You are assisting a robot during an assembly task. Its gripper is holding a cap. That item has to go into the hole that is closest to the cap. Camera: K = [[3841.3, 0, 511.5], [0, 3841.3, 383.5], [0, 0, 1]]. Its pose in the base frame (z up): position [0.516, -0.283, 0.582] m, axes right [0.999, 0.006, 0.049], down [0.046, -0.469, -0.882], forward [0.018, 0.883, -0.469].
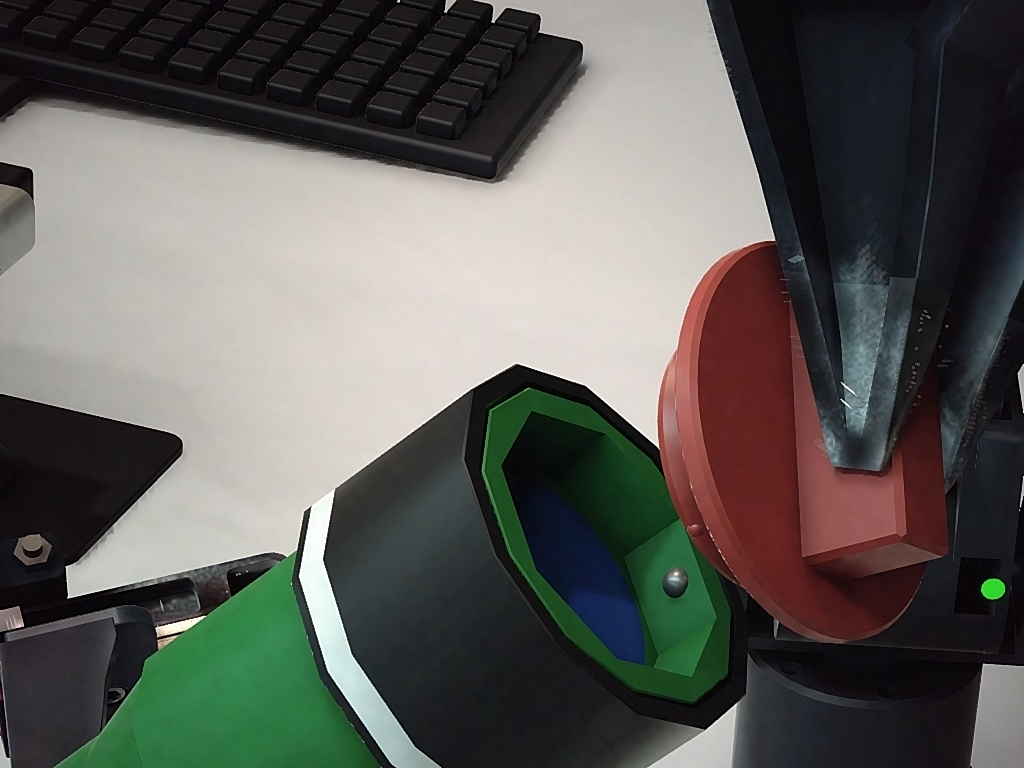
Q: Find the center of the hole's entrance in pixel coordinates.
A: (611, 543)
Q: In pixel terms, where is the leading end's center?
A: (742, 459)
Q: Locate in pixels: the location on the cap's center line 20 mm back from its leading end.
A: (855, 427)
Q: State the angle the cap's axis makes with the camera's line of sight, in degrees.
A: 55
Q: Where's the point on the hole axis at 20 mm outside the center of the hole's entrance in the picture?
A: (711, 474)
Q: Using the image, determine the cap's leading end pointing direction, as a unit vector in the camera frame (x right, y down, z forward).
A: [-0.76, 0.23, 0.61]
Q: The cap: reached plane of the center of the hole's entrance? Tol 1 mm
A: no
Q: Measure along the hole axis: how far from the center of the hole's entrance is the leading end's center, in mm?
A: 26 mm
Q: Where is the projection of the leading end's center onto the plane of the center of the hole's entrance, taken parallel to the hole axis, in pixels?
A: (613, 547)
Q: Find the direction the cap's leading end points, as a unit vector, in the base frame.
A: [-0.73, 0.43, -0.53]
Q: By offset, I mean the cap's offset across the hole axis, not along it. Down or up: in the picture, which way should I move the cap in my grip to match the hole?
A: up
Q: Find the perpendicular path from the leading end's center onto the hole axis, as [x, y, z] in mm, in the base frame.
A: [-0.4, 0.4, 0.5]
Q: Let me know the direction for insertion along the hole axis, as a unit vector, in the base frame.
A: [-0.68, 0.17, -0.71]
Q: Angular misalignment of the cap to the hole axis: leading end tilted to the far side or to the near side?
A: far side
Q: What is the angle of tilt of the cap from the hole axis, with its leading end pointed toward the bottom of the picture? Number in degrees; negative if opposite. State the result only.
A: -16
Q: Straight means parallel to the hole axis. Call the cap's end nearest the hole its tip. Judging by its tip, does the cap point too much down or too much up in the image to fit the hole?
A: up
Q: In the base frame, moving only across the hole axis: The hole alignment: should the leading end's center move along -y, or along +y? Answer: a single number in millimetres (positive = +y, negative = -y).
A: 0
